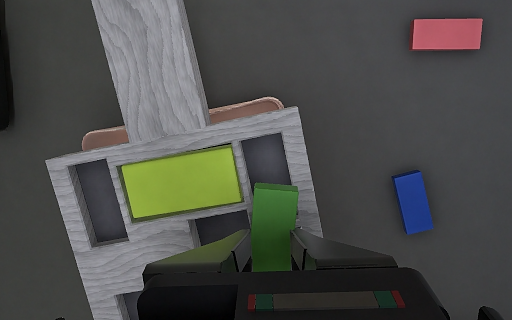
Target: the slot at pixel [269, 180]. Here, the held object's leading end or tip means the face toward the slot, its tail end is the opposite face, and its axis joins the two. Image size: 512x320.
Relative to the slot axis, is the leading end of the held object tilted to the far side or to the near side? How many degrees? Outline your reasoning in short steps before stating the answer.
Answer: Leading end at [272, 227]
10 mm back along its center line: [272, 238]
If it were straight, that would be at [272, 236]
The difference has a component of 2.4 px to the far side
At about 2.2 px/mm, that's 2.4 / 2.2 = 1.1 mm
Its tail end leans asin(1.1 / 10) = 6° that way, so its leading end points to the near side
=> 6° to the near side

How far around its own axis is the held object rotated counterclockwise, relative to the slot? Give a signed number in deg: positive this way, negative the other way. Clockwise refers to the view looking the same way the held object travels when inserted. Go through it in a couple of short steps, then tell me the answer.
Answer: Across its leading end, its midline runs from [251, 226] to [293, 229]
Matched to the slot, that would run from [252, 231] to [293, 224]
So it's rolled about 16° clockwise
=> -16

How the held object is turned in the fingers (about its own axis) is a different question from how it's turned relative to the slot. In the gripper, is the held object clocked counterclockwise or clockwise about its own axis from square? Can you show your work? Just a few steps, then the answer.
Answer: Across its leading end, its midline runs from [251, 226] to [293, 229]
Square in the fingers, that would run from [251, 228] to [293, 227]
So it's rolled about 7° clockwise
=> Clockwise

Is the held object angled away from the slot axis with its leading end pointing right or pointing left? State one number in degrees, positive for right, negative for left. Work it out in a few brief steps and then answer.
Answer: Leading end at [272, 227]
10 mm back along its center line: [272, 238]
If it were straight, that would be at [272, 236]
The difference has a component of 0.2 px right
At about 2.32 px/mm, that's 0.2 / 2.32 = 0.1 mm
Its tail end leans asin(0.1 / 10) = 1° that way, so its leading end points left
=> -1

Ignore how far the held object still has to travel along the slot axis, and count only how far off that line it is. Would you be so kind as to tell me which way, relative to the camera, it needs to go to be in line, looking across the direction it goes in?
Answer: Toward the camera

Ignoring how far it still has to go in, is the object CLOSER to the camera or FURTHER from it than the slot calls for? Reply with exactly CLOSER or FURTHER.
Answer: FURTHER

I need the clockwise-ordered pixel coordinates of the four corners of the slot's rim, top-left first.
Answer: [238, 140], [281, 131], [299, 219], [257, 227]

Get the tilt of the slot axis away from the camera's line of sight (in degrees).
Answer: 13

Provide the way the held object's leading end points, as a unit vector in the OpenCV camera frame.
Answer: [0.06, -0.29, 0.96]

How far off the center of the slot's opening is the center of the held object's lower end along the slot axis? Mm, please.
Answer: Unclear from nearly end-on: about 6 to 26 mm. A look from the side would help.

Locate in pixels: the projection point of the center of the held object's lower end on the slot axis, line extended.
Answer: [268, 191]

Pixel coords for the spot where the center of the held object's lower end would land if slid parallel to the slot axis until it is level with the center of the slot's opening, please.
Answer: [273, 213]

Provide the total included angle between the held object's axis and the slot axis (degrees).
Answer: 6
